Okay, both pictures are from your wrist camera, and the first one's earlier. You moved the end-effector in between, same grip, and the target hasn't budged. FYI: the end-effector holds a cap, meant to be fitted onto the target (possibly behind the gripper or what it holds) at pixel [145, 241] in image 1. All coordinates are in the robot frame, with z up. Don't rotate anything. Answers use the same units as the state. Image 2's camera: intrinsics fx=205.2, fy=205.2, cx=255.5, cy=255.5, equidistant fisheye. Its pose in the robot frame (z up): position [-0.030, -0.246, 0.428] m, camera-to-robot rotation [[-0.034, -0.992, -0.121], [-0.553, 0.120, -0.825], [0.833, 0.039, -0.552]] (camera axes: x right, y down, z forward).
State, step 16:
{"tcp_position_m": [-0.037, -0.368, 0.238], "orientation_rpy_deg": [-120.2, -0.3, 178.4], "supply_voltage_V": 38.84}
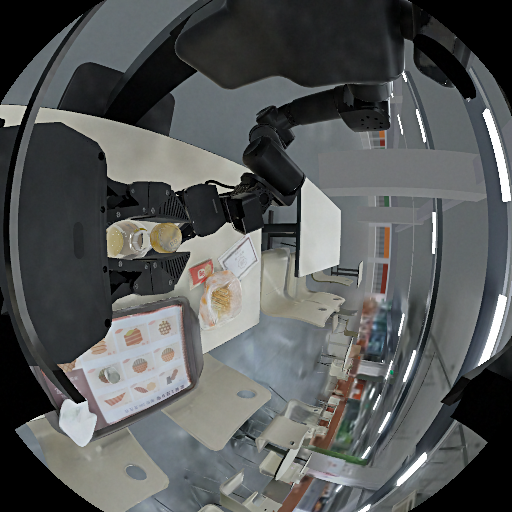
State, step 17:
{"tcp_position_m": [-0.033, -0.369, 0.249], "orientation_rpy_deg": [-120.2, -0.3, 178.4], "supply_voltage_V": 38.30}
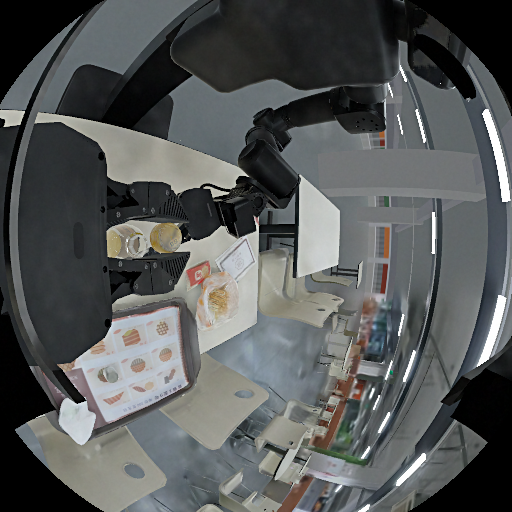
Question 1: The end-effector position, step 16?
[-0.037, -0.368, 0.238]
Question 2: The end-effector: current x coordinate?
-0.033
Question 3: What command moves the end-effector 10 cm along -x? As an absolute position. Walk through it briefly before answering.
Now at [-0.033, -0.369, 0.249]
Move by [-0.100, 0.000, 0.000]
x: -0.033 - 0.100 = -0.133
y: -0.369 + 0.000 = -0.369
z: 0.249 + 0.000 = 0.249
Final answer: [-0.133, -0.369, 0.249]
